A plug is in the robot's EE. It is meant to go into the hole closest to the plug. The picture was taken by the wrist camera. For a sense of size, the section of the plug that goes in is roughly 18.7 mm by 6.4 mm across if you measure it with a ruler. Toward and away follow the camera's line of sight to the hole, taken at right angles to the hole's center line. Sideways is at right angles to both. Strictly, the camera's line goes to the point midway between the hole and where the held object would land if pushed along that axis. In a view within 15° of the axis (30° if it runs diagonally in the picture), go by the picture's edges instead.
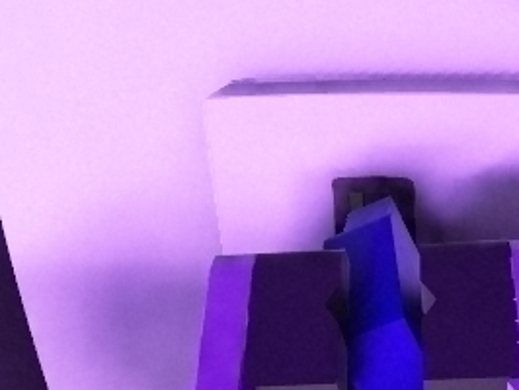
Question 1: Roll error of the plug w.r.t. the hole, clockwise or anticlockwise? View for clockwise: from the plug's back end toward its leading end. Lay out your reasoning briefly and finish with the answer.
Across its leading end, its midline runs from [377, 269] to [418, 253]
Matched to the hole, that would run from [375, 261] to [420, 260]
So it's rolled about 22° anticlockwise
So: Anticlockwise
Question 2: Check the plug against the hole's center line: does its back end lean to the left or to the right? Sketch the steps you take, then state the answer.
Leading end at [397, 261]
20 mm back along its center line: [389, 334]
If it were straight, that would be at [368, 332]
The difference has a component of 20.6 px to the right
At about 8.54 px/mm, that's 20.6 / 8.54 = 2.4 mm
Its back end leans asin(2.4 / 20) = 7° that way, so its leading end points to the left
So: Right
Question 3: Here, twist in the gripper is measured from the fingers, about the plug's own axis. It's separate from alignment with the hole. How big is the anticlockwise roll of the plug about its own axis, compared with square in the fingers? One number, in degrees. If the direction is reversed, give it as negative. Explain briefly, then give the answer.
Across its leading end, its midline runs from [377, 269] to [418, 253]
Square in the fingers, that would run from [375, 262] to [420, 260]
So it's rolled about 21° anticlockwise
So: 21
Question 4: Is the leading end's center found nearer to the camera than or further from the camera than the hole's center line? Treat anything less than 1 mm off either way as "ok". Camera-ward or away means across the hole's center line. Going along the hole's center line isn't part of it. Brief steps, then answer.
Leading end at [397, 261], hole at [376, 254]
Gap along the axis ≈ 4.2 mm
Pushed straight in, it lands at [403, 249]
Its miss has a component of 16.1 px nearer to the camera
Scale that way ≈ 6.13 px/mm
Offset = 16.1 / 6.13 = 2.6 mm
So: Nearer
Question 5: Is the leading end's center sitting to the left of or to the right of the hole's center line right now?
Right
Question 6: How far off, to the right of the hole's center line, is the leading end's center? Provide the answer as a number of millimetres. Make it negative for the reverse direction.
3.2
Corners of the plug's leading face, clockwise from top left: [348, 213], [390, 195], [445, 306], [404, 322]
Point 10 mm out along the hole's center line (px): [361, 285]
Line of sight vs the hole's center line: 27°
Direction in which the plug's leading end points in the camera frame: [0.00, -0.45, 0.89]
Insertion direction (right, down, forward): [0.13, -0.44, 0.89]
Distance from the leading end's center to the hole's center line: 4.1 mm
